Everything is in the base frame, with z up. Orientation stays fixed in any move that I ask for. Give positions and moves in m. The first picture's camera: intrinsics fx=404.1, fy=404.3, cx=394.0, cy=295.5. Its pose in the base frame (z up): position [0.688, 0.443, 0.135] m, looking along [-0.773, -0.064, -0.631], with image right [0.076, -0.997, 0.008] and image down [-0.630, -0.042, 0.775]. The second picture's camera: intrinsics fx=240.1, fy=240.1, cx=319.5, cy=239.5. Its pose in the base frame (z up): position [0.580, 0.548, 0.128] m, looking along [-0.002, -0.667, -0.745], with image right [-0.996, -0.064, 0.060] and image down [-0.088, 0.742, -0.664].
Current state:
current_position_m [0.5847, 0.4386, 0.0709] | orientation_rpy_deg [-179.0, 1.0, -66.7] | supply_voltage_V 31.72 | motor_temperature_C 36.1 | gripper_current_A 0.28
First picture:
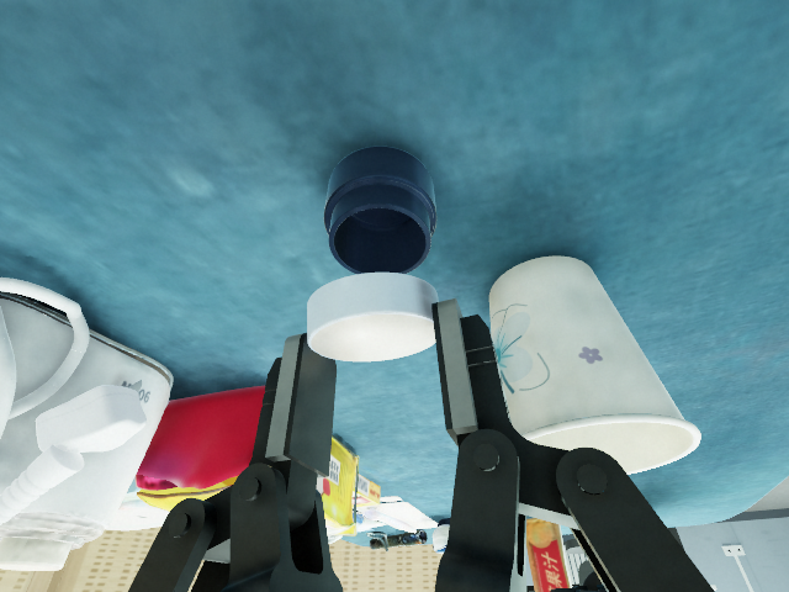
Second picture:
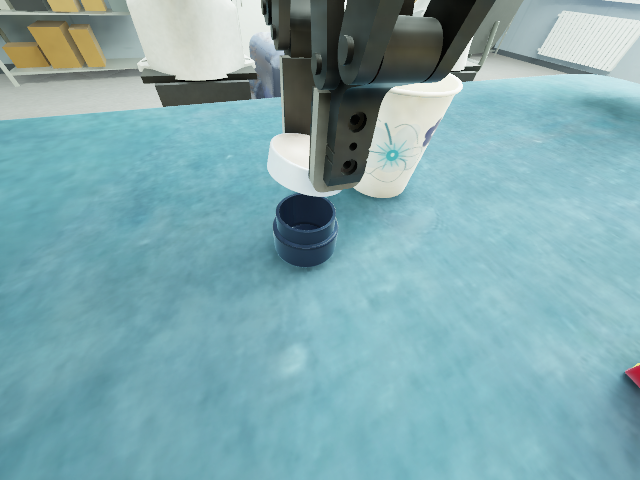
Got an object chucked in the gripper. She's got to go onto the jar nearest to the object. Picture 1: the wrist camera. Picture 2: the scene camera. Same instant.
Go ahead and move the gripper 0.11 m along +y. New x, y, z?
[0.5847, 0.5486, 0.0709]
